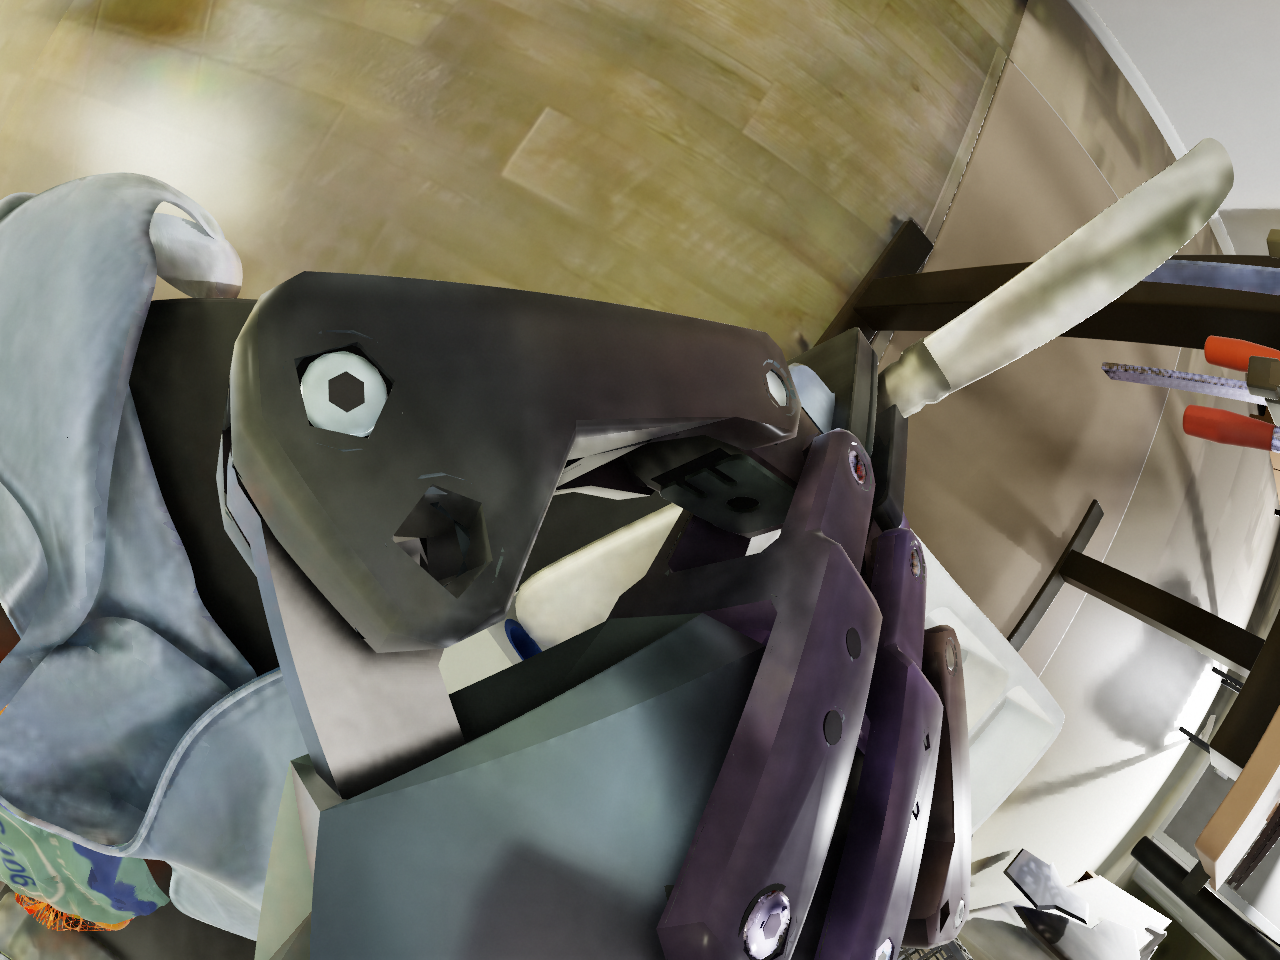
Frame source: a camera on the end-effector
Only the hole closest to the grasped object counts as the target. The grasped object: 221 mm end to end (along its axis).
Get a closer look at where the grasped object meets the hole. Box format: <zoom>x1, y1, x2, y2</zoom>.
<zoom>430, 430, 700, 700</zoom>
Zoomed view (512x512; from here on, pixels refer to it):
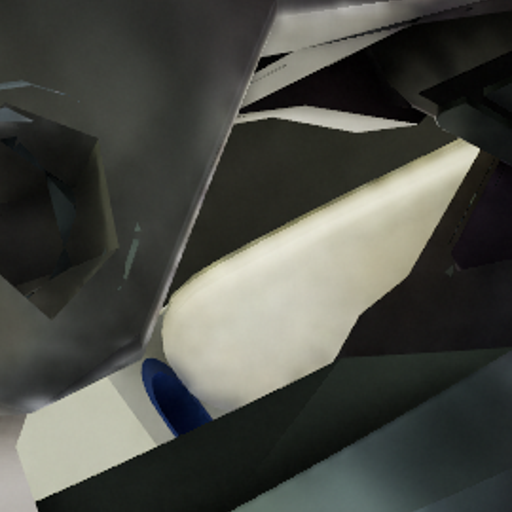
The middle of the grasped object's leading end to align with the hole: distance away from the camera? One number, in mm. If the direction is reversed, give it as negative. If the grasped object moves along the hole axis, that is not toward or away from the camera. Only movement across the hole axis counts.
0.1
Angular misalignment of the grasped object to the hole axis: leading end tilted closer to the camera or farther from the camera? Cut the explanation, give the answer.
closer
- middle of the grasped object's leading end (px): [179, 374]
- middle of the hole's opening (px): [200, 437]
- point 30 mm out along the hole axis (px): [346, 363]
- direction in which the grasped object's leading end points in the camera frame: [-0.77, 0.52, 0.37]
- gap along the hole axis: 2.5 mm
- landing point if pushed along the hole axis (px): [169, 380]
